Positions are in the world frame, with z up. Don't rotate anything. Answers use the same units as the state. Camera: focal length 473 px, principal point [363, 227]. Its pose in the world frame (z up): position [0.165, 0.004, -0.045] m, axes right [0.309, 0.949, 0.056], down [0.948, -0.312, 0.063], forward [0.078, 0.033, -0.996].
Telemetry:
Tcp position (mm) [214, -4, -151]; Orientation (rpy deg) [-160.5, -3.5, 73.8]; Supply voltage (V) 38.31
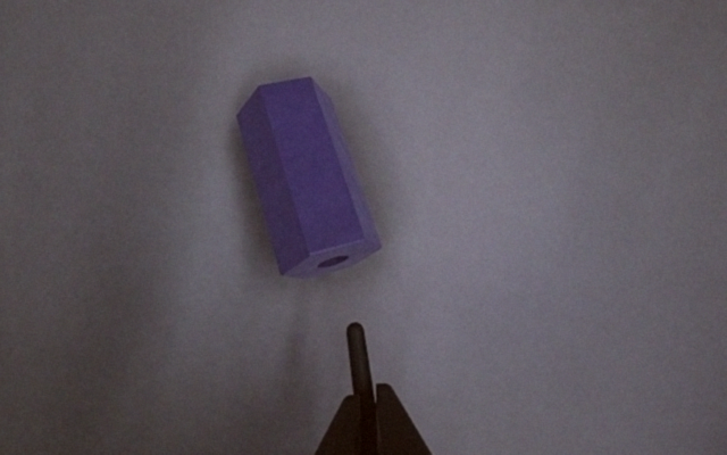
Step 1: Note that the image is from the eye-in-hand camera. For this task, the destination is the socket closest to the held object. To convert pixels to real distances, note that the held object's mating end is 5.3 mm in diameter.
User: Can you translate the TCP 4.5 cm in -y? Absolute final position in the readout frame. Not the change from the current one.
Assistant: [214, -49, -151]
